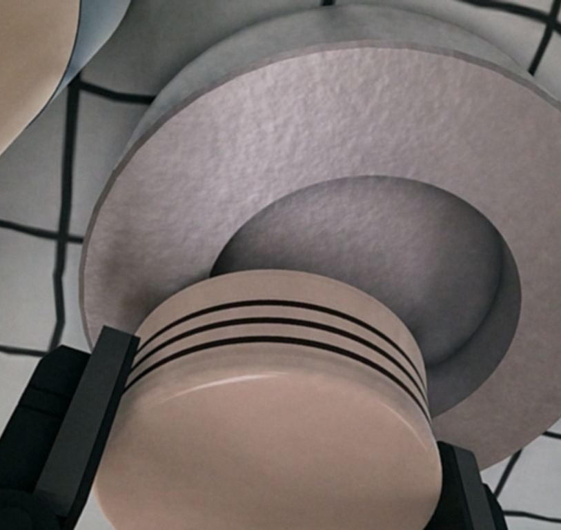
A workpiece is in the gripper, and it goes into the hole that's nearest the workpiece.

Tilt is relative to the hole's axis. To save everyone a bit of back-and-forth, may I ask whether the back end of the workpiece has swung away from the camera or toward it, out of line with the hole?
Away

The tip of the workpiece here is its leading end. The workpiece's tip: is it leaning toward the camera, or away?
toward

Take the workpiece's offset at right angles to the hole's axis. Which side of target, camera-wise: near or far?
Far.

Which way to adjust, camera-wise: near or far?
Near.

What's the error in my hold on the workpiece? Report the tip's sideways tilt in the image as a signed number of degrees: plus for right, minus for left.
3°

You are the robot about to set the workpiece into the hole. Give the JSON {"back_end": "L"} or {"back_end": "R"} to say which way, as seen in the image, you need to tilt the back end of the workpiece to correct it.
{"back_end": "R"}

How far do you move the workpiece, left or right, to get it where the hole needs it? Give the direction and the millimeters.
19.2 mm right

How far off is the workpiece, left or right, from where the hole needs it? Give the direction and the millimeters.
19.2 mm left

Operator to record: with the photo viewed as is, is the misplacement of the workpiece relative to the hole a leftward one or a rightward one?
Leftward
